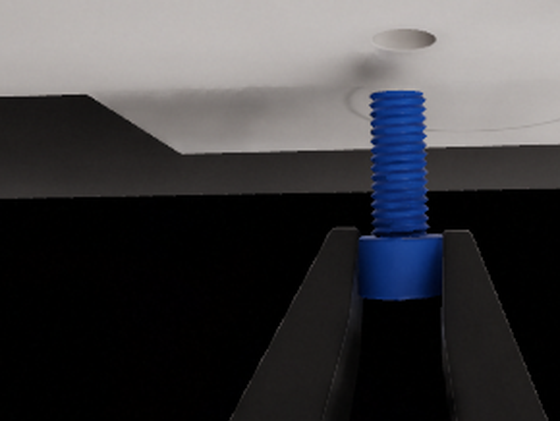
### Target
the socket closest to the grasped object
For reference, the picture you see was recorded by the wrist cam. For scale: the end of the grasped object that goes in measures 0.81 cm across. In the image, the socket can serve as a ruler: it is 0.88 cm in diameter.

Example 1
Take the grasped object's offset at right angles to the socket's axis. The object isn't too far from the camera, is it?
Yes, it is.
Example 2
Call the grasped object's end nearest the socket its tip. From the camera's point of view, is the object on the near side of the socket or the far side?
The far side.
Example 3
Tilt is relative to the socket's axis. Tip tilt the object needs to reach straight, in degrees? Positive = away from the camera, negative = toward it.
+9°
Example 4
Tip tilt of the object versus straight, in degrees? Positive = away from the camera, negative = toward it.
-9°
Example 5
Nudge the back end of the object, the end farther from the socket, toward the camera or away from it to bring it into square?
Toward the camera
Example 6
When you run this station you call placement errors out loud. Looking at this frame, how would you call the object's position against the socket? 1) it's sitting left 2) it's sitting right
1
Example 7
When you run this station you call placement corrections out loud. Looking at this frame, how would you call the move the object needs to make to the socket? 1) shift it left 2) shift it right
2
